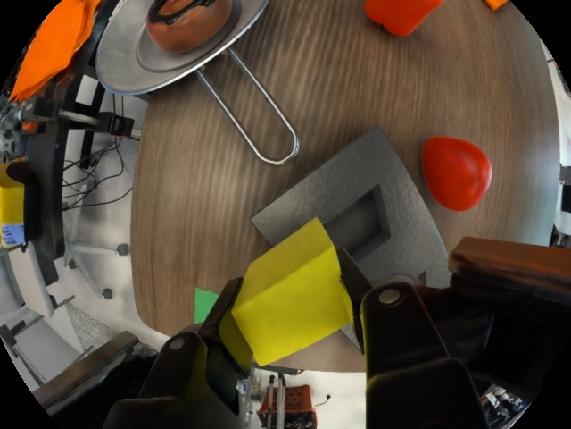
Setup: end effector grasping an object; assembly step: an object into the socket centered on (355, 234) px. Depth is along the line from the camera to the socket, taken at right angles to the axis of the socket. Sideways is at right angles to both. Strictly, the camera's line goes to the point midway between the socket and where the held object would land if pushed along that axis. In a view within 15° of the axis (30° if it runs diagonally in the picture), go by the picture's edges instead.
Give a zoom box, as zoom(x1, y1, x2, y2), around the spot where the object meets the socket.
zoom(150, 129, 450, 429)
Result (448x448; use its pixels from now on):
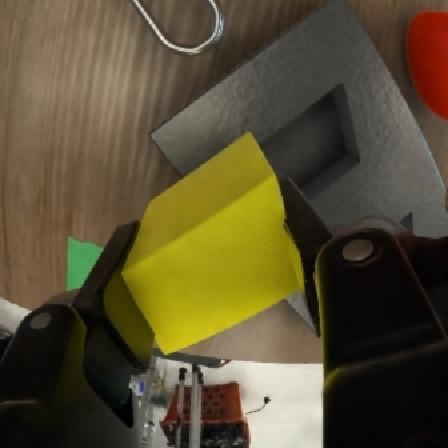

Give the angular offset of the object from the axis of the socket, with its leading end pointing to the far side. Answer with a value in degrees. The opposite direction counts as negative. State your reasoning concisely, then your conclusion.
Leading end at (211, 206)
30 mm back along its center line: (211, 259)
If it were straight, that would be at (211, 256)
The difference has a component of 2.4 px to the far side
At about 3.64 px/mm, that's 2.4 / 3.64 = 0.7 mm
Its back end leans asin(0.7 / 30) = 1° that way, so its leading end points to the near side
Final answer: -1

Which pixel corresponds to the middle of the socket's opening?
(307, 157)

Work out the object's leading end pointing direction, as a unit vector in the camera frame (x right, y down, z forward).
[0.03, -0.19, 0.98]

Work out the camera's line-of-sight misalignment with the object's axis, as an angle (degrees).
25 degrees

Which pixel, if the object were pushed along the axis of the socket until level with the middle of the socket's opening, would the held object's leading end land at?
(211, 196)
